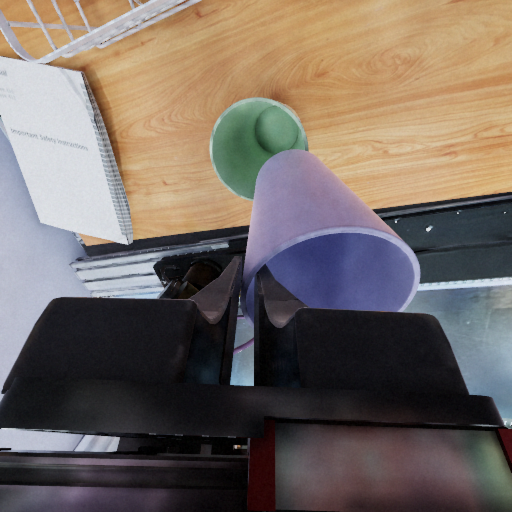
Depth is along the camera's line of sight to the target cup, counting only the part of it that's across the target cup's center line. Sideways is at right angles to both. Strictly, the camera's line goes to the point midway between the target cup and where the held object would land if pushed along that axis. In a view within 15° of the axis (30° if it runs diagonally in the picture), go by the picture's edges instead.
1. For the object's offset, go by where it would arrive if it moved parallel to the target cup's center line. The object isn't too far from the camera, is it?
Yes, it is.
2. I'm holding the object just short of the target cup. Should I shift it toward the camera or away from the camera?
I should shift it toward the camera.
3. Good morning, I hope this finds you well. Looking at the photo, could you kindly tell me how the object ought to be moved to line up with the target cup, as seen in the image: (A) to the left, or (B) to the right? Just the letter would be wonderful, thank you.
A
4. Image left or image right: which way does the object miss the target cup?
Image right
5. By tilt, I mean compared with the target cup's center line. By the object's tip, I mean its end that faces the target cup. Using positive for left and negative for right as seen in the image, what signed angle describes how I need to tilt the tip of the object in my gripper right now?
-15°
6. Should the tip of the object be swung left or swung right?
It should be swung right.
